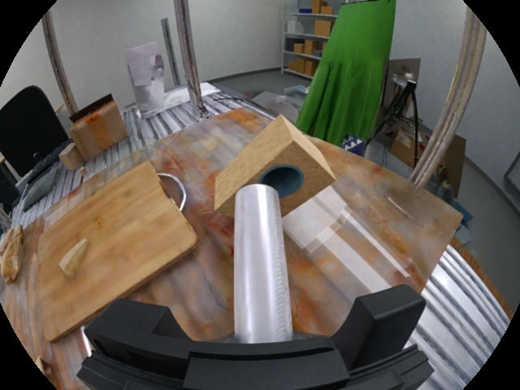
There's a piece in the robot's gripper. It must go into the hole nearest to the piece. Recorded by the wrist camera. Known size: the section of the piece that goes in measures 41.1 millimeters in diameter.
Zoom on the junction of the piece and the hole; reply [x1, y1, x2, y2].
[120, 120, 390, 390]
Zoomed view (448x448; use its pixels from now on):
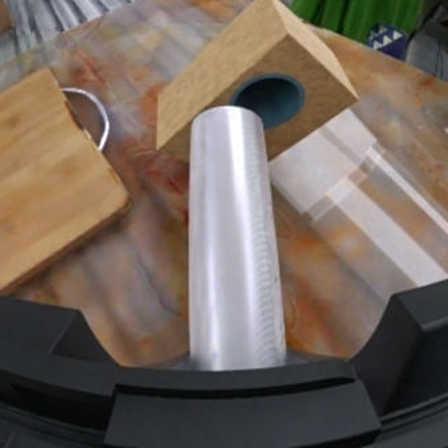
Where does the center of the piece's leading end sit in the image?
[227, 127]
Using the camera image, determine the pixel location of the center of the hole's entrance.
[267, 103]
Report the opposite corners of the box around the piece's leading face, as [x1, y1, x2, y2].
[191, 105, 262, 146]
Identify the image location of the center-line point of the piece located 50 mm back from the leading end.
[230, 210]
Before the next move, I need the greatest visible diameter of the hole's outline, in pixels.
67 px
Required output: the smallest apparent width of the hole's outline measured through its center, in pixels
46 px
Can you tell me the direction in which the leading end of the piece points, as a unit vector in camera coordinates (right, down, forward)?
[-0.05, -0.81, 0.58]
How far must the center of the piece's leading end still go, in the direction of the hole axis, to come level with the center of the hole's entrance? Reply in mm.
16.3 mm
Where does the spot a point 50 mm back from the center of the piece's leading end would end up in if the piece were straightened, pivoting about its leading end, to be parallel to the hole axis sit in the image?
[239, 205]
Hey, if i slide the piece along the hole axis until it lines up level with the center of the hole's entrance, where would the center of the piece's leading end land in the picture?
[223, 107]
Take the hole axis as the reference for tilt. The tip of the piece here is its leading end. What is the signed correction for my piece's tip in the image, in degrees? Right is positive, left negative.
-5.7°
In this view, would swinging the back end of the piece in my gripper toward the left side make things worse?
Yes
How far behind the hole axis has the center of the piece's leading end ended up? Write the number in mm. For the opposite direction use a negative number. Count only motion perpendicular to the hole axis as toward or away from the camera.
-5.2
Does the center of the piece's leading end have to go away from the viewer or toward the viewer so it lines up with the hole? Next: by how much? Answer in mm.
away, 5.2 mm
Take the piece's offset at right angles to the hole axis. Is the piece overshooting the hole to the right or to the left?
left
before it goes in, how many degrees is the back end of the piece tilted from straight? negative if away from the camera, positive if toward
-5.0°
